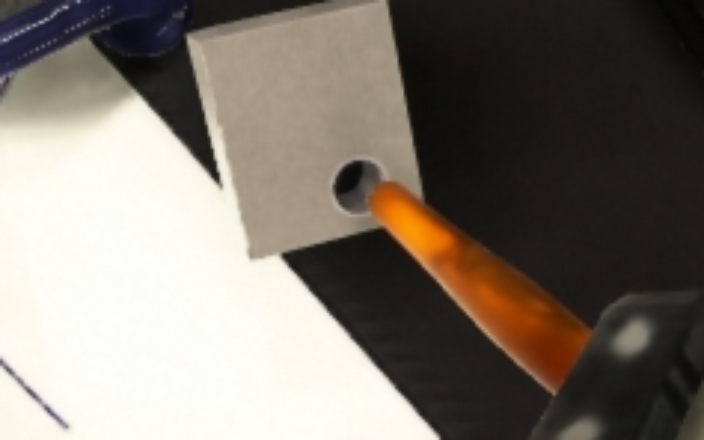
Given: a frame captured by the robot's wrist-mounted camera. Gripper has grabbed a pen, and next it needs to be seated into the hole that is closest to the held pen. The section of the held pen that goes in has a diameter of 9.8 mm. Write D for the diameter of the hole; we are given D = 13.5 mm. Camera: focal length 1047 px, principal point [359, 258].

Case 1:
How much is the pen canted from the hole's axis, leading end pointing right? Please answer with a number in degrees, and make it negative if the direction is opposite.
-2
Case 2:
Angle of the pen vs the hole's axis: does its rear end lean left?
no
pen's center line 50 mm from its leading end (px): [437, 243]
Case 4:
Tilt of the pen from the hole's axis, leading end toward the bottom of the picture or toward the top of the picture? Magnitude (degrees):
up, 4 deg
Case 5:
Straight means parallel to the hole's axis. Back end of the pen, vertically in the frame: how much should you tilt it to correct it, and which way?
4°, up
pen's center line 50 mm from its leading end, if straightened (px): [427, 227]
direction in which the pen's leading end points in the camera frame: [-0.28, -0.31, 0.91]
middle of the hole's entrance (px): [360, 187]
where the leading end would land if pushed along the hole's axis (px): [364, 180]
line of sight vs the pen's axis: 22 deg
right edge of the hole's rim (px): [386, 185]
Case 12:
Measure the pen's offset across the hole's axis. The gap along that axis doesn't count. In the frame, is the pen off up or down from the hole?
up
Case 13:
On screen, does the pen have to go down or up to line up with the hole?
Down
